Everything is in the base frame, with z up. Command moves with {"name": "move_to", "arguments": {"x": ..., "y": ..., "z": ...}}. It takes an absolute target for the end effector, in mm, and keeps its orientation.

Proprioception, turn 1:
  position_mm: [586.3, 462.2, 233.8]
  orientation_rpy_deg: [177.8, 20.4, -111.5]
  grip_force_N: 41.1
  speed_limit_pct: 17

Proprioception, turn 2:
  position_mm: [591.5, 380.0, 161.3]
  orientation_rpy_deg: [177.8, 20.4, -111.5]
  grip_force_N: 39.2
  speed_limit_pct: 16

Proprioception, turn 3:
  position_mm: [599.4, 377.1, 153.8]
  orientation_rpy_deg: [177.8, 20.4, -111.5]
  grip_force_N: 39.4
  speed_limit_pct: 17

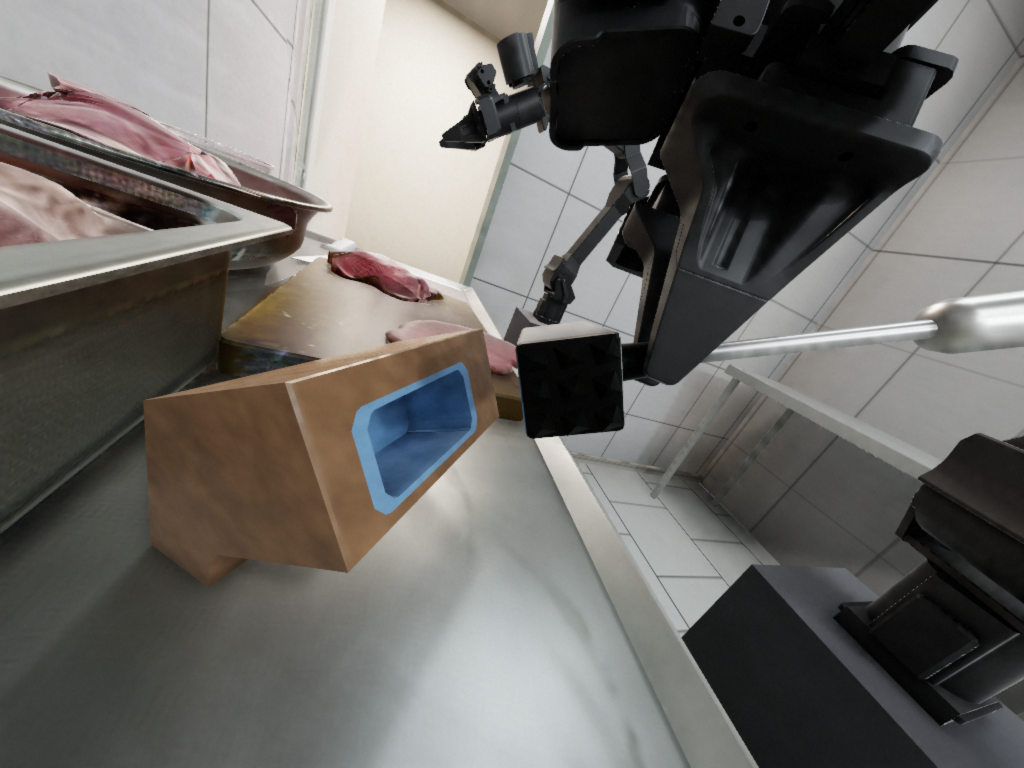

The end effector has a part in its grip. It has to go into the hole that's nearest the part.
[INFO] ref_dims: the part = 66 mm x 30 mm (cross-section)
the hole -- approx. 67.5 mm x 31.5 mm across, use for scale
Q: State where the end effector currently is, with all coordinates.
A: [599.4, 377.1, 153.8]
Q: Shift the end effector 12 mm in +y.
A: {"name": "move_to", "arguments": {"x": 599.4, "y": 389.1, "z": 153.8}}
